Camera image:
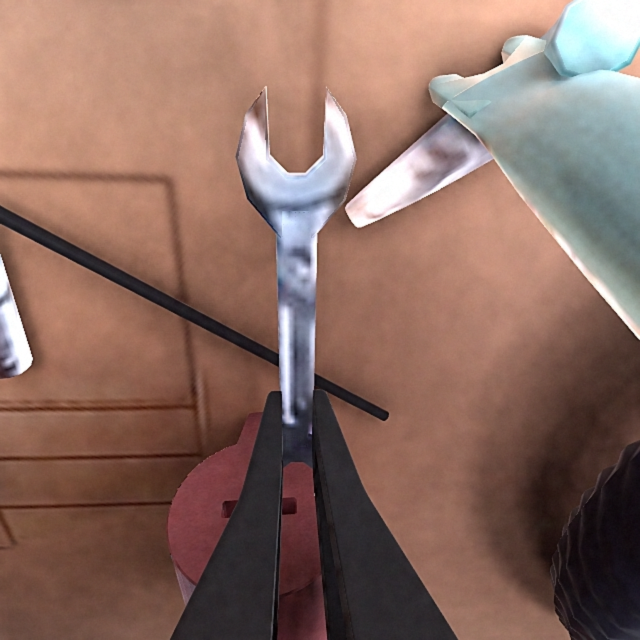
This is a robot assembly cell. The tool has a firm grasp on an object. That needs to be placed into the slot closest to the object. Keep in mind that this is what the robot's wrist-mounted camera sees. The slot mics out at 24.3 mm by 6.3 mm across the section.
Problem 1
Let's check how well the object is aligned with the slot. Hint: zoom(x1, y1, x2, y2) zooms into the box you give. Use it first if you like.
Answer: zoom(120, 240, 420, 540)
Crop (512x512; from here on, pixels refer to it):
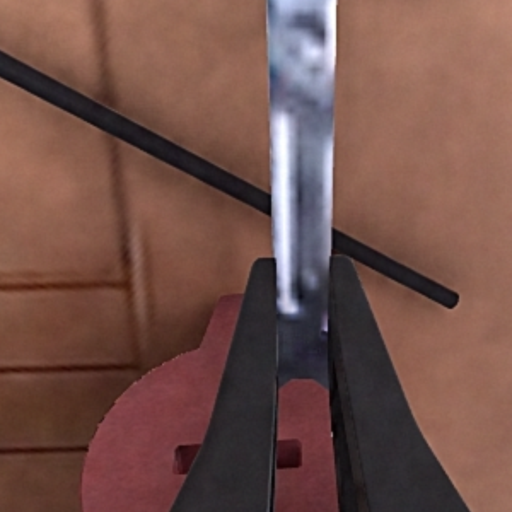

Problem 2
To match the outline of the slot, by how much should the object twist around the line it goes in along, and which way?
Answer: Anticlockwise, 2°.

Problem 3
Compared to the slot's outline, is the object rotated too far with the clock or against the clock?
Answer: with

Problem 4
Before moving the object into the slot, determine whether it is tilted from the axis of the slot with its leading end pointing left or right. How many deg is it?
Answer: 1 degree left

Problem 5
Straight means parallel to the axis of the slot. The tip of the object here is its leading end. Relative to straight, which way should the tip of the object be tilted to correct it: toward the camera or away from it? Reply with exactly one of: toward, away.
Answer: away

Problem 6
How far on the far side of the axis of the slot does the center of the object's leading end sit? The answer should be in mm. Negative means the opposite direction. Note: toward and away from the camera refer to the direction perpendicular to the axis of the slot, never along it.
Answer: -3.9

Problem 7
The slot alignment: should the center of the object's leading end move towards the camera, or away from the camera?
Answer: away

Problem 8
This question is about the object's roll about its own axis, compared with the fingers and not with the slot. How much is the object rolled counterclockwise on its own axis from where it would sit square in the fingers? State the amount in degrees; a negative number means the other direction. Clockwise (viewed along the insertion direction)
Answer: -3

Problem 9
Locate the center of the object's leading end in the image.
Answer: (302, 429)

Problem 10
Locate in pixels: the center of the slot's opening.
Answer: (237, 456)

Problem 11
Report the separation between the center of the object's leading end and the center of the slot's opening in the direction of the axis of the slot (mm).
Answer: 11.4

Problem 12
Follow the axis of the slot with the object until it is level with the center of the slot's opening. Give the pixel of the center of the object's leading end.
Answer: (303, 467)

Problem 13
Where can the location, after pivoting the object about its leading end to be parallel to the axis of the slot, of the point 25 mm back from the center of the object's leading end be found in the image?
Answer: (300, 334)
